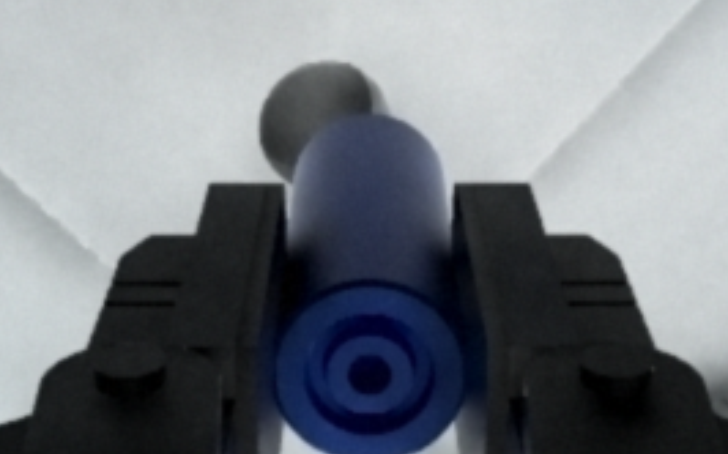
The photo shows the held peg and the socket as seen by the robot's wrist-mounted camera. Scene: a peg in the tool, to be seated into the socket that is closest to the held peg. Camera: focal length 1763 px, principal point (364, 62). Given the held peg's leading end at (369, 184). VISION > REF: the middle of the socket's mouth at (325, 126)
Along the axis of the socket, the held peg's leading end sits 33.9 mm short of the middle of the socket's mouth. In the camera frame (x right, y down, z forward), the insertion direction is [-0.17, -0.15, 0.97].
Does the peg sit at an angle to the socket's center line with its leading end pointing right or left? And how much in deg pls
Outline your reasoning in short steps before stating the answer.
Leading end at (369, 184)
30 mm back along its center line: (369, 288)
If it were straight, that would be at (426, 254)
The difference has a component of 56.3 px left
At about 10.75 px/mm, that's 56.3 / 10.75 = 5.2 mm
Its rear end leans asin(5.2 / 30) = 10° that way, so its leading end points right
Answer: right, 10°
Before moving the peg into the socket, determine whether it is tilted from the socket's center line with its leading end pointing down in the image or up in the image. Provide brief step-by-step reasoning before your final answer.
Leading end at (369, 184)
30 mm back along its center line: (369, 288)
If it were straight, that would be at (426, 254)
The difference has a component of 33.5 px down in the image
At about 10.62 px/mm, that's 33.5 / 10.62 = 3.2 mm
Its rear end leans asin(3.2 / 30) = 6° that way, so its leading end points up in the image
Answer: up
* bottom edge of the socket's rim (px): (325, 191)
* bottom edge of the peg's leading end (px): (369, 255)
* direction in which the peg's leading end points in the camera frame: [0.00, -0.25, 0.97]
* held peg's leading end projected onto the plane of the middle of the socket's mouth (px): (321, 127)
